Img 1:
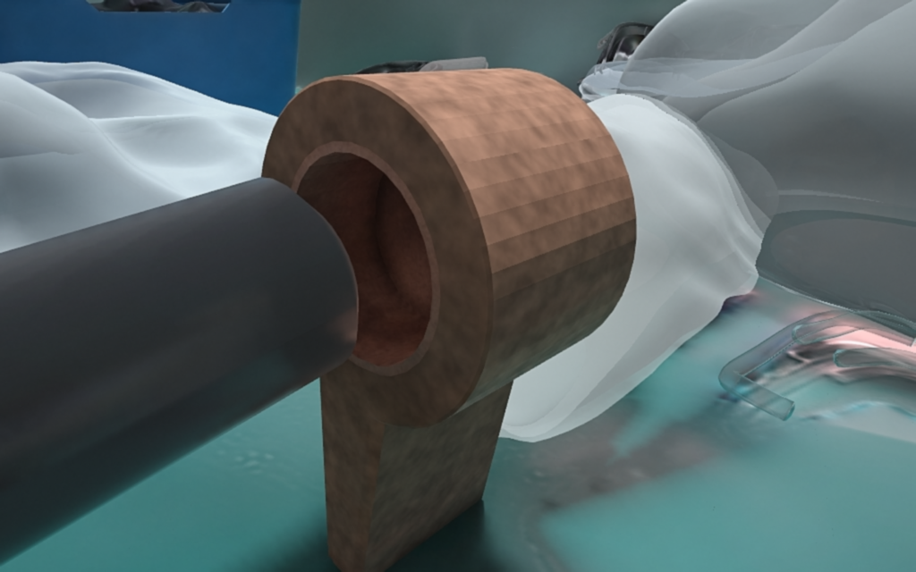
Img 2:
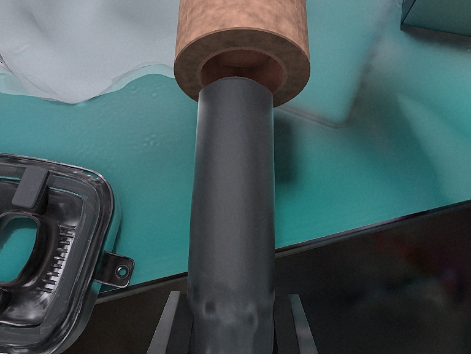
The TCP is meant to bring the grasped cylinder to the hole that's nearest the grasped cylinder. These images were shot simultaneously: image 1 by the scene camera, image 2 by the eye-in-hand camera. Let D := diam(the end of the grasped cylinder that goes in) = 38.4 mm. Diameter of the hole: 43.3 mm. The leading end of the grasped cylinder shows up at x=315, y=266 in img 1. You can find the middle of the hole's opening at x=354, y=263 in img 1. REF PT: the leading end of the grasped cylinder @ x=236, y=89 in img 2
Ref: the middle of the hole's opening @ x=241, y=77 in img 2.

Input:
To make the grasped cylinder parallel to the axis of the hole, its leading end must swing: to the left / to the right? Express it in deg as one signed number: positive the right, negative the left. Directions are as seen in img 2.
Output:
-0.8

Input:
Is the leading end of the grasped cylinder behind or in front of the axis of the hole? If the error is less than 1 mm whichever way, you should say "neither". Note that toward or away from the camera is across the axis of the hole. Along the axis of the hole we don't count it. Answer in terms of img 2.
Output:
neither

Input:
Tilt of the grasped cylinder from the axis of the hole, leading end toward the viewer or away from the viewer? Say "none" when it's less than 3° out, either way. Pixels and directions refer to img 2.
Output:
Toward

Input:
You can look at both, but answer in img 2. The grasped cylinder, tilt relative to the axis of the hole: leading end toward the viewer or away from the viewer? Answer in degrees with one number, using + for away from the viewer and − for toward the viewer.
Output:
-7.6

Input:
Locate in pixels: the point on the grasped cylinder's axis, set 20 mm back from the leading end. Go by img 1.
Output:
x=220, y=307

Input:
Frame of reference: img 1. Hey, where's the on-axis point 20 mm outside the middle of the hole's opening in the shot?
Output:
x=265, y=290

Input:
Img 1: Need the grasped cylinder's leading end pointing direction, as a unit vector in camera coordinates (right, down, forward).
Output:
[0.69, -0.38, 0.62]

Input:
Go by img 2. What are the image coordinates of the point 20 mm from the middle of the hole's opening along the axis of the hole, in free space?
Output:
x=241, y=111

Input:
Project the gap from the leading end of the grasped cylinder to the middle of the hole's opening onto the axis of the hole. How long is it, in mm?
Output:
7 mm

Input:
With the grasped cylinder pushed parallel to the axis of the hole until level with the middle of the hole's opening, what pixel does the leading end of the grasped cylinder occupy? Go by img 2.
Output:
x=236, y=77

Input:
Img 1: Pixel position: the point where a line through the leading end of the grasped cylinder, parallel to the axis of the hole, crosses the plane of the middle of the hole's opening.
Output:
x=345, y=257

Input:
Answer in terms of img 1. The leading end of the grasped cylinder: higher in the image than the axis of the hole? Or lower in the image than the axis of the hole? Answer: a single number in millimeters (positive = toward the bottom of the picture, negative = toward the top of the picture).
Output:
-2

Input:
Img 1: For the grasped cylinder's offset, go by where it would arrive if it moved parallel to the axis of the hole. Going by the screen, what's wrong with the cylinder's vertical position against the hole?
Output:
It's high
